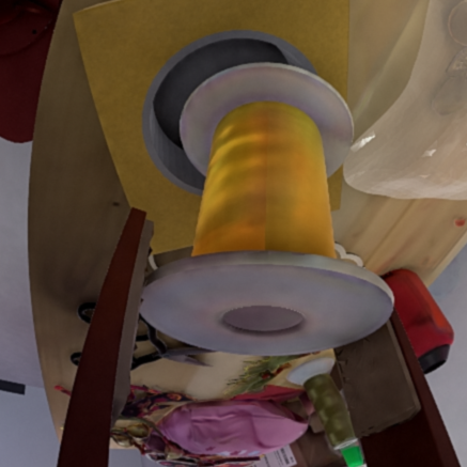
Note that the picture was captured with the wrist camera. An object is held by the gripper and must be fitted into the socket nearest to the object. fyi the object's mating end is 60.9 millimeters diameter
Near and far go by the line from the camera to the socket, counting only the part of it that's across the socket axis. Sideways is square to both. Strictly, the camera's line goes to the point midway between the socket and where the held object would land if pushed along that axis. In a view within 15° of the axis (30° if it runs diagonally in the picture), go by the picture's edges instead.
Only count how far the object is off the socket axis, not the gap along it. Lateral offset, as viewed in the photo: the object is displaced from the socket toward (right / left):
Right
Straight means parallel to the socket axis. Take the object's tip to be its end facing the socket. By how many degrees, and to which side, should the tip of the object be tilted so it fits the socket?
21° to the left
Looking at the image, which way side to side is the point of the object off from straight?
Right
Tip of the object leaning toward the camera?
Yes
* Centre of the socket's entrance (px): (237, 123)
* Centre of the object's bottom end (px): (266, 137)
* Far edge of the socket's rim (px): (271, 182)
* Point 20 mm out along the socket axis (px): (248, 146)
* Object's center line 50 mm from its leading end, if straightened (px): (322, 231)
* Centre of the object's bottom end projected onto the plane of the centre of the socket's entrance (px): (255, 119)
